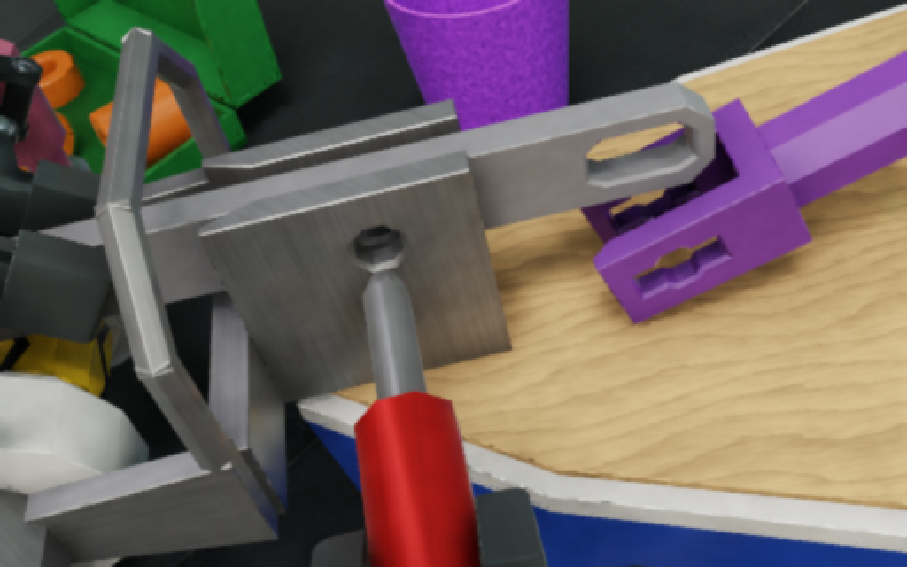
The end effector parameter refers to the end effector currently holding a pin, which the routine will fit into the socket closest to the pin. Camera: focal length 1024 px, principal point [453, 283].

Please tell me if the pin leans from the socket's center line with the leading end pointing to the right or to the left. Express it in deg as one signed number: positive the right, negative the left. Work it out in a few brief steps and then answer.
Leading end at [382, 277]
50 mm back along its center line: [421, 512]
If it were straight, that would be at [411, 512]
The difference has a component of 9.7 px to the right
At about 6.69 px/mm, that's 9.7 / 6.69 = 1.4 mm
Its back end leans asin(1.4 / 50) = 2° that way, so its leading end points to the left
Final answer: -2

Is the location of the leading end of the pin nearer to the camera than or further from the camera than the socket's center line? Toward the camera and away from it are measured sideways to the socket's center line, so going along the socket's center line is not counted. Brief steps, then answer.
Leading end at [382, 277], socket at [378, 248]
Gap along the axis ≈ 5.9 mm
Pushed straight in, it lands at [380, 255]
Its miss has a component of 6.7 px further from the camera
Scale that way ≈ 3.88 px/mm
Offset = 6.7 / 3.88 = 1.7 mm
Final answer: Further

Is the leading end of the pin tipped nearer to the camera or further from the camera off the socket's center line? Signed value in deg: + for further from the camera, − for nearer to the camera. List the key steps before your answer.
If it were straight, the pin would be seen about 45° from end-on
It's seen about 46° from end-on
Its back end leans 46 - 45 = 1° further from the camera, so its leading end points nearer to the camera
Final answer: -1
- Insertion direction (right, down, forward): [-0.13, -0.71, 0.69]
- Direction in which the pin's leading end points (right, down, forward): [-0.16, -0.71, 0.68]
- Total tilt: 2 degrees
